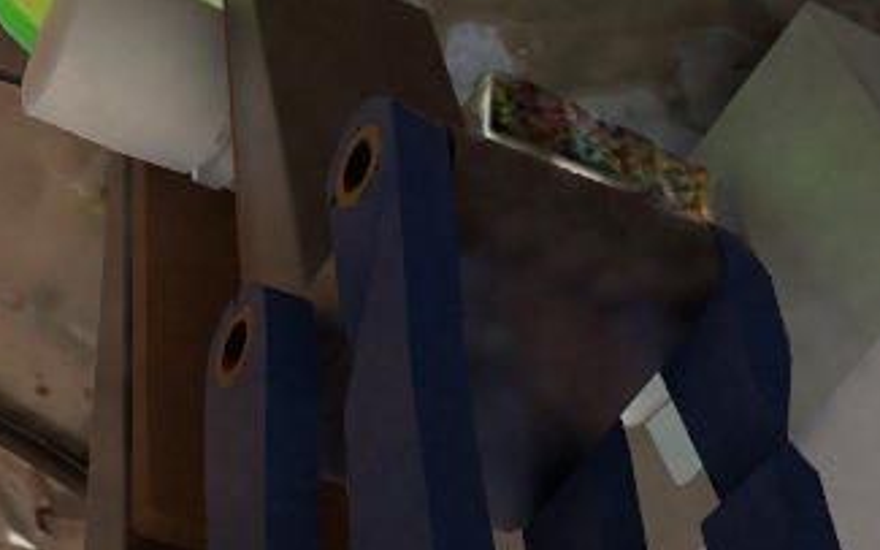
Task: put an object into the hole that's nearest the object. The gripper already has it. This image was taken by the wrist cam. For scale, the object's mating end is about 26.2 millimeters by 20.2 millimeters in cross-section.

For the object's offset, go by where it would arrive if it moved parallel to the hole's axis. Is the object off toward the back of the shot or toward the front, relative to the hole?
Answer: Toward the back

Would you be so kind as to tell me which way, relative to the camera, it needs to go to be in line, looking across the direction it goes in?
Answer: Toward the camera

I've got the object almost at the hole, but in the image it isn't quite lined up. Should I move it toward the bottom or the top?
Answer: bottom

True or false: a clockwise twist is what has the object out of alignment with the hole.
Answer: True

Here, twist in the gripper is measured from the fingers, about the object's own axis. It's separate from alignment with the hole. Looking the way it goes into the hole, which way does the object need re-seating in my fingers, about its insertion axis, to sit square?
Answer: Counterclockwise

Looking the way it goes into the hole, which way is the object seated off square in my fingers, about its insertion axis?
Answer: Clockwise

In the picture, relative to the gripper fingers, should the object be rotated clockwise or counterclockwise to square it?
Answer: It should be rotated counterclockwise.

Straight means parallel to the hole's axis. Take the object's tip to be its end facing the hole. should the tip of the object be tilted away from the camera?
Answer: yes
